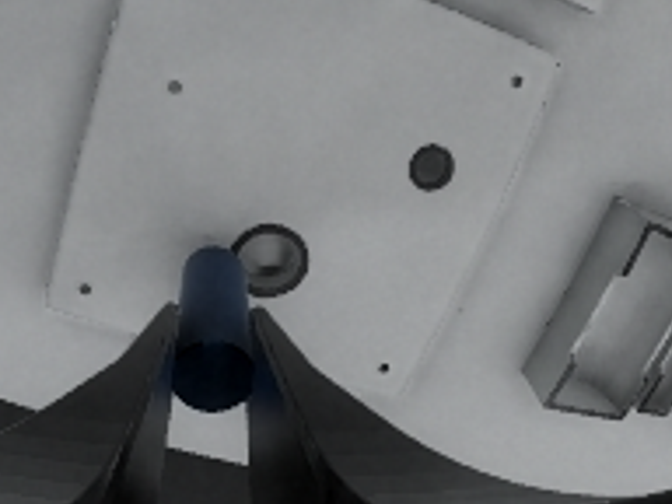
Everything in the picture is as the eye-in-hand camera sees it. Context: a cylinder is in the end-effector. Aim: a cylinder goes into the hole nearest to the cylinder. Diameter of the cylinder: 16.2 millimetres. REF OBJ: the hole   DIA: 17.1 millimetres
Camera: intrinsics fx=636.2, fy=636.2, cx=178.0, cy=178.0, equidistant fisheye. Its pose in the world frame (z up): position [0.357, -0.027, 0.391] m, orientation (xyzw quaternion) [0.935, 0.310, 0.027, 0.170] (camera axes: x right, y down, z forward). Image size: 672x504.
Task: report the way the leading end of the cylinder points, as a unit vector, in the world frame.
[0.06, -0.08, -1.00]
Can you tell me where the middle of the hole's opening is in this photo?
[268, 262]
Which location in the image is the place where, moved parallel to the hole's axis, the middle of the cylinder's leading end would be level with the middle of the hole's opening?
[214, 264]
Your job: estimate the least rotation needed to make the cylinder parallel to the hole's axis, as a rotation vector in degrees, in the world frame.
[4, 3, 0]
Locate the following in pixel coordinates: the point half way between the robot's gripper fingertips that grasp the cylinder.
[210, 317]
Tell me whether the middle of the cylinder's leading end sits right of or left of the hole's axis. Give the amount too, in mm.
14.5 mm left
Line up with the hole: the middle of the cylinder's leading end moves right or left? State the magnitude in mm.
14.5 mm right
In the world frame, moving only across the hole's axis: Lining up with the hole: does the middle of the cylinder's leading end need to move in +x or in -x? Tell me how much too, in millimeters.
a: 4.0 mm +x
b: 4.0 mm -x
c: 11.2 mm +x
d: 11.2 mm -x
c
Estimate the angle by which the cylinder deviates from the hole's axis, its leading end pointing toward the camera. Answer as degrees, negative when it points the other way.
-5
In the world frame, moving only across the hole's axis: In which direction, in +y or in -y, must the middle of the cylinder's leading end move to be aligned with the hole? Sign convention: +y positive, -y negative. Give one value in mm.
9.2
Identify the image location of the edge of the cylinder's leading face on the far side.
[216, 303]
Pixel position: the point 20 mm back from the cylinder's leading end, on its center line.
[213, 308]
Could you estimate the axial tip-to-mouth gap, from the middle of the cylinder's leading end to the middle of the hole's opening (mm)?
5.8
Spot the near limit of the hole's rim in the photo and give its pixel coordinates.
[267, 233]
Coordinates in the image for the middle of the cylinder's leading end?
[213, 274]
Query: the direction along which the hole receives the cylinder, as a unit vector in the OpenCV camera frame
[0.06, -0.34, 0.94]
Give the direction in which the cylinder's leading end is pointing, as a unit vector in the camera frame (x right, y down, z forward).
[0.06, -0.24, 0.97]
